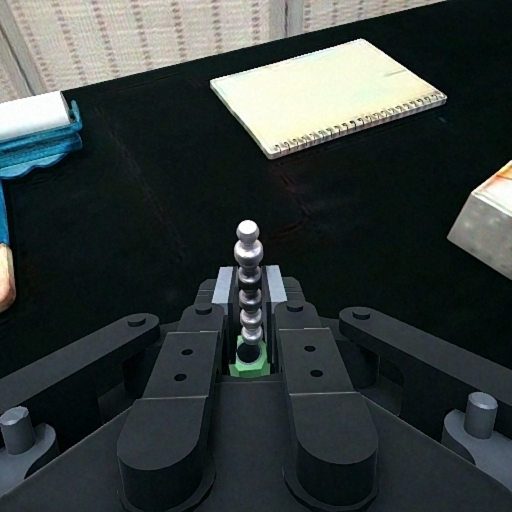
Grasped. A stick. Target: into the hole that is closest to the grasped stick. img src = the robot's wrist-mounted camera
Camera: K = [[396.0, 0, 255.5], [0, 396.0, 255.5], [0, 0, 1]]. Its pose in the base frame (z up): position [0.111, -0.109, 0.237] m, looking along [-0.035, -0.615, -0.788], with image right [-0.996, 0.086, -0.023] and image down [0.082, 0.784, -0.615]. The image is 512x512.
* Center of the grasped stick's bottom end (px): [252, 335]
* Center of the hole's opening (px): [248, 351]
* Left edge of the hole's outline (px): [236, 352]
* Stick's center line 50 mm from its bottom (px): [249, 276]
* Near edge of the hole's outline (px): [249, 363]
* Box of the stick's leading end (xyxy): [241, 326, 262, 345]
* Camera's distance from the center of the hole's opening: 20.5 cm
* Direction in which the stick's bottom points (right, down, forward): [0.01, 0.63, 0.78]
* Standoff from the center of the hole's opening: 6.8 mm
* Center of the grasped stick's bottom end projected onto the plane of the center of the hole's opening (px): [252, 341]
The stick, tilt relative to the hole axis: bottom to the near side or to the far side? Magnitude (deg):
Near side, 1.1 degrees
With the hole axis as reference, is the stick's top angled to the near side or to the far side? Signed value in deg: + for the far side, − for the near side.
+1.1
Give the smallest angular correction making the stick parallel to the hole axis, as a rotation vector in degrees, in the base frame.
[-1, 1, 0]
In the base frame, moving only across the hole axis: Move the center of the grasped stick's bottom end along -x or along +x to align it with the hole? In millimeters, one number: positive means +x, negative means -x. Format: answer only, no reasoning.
+2.6
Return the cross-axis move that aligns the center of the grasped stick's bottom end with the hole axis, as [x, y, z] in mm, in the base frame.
[2.6, 5.4, 0.0]
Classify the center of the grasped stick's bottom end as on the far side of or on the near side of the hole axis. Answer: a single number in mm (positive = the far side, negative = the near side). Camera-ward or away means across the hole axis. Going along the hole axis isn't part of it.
+5.4
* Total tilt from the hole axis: 1.3 degrees
